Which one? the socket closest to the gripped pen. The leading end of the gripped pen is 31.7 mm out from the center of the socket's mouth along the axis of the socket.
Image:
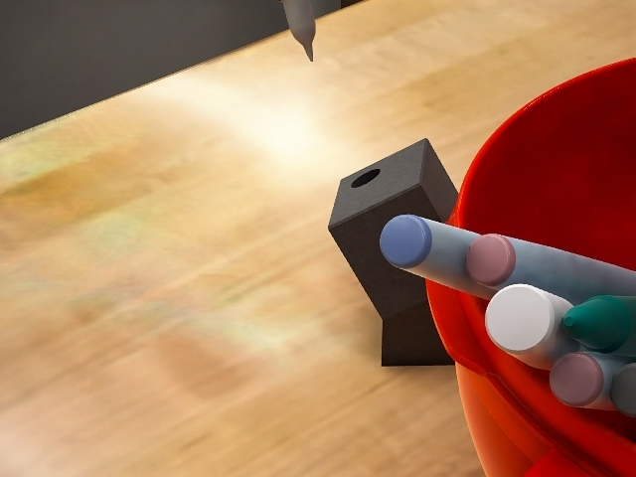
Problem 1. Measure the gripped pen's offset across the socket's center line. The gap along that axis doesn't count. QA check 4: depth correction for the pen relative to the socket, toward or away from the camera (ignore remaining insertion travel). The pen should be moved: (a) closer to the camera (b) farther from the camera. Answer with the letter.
b
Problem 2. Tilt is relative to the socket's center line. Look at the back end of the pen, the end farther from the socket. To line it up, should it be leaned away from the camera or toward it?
Toward it
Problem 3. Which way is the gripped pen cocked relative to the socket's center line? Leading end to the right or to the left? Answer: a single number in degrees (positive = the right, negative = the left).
-15
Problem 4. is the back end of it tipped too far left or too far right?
right
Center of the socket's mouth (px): [365, 178]
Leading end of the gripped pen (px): [312, 61]
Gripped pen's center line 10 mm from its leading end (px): [300, 19]
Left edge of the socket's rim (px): [350, 187]
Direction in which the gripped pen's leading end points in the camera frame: [0.26, 0.97, 0.02]
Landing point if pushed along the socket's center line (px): [379, 176]
